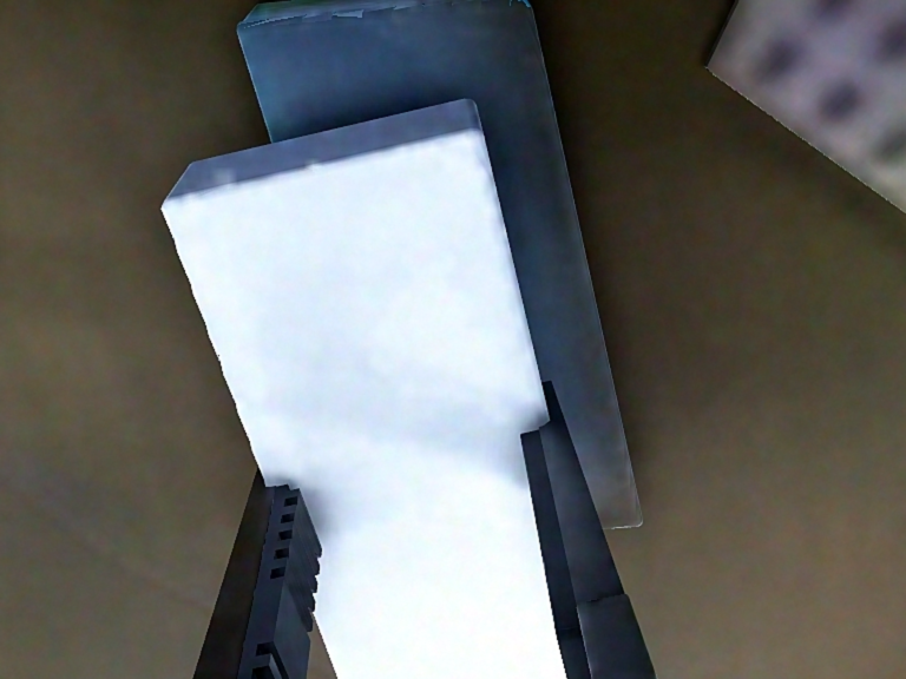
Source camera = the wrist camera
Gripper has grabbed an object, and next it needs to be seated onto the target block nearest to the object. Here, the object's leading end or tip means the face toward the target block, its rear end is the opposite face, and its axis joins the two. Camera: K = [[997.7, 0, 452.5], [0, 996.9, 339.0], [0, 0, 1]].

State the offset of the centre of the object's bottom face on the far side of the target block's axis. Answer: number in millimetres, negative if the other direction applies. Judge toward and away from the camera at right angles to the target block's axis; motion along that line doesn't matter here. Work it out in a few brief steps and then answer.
Leading end at [413, 424], target block at [464, 310]
Gap along the axis ≈ 13.0 mm
Pushed straight on, it lands at [412, 386]
Its miss has a component of 72.1 px farther from the camera
Scale that way ≈ 4.92 px/mm
Offset = 72.1 / 4.92 = 14.7 mm
Final answer: 14.7

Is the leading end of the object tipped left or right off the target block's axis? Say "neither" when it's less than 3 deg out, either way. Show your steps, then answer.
Leading end at [413, 424]
10 mm back along its center line: [413, 456]
If it were straight, that would be at [413, 457]
The difference has a component of 0.4 px left
At about 6.17 px/mm, that's 0.4 / 6.17 = 0.1 mm
Its rear end leans asin(0.1 / 10) = 1° that way, so its leading end points right
Final answer: neither

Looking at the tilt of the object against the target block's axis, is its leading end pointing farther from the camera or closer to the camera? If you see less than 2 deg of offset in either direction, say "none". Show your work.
Leading end at [413, 424]
10 mm back along its center line: [413, 456]
If it were straight, that would be at [413, 457]
The difference has a component of 0.9 px closer to the camera
At about 5.14 px/mm, that's 0.9 / 5.14 = 0.2 mm
Its rear end leans asin(0.2 / 10) = 1° that way, so its leading end points farther from the camera
Final answer: none

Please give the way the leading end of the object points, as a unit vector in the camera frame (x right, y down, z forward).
[-0.04, -0.44, 0.90]

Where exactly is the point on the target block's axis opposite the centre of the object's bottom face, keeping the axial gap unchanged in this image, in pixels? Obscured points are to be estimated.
[468, 344]
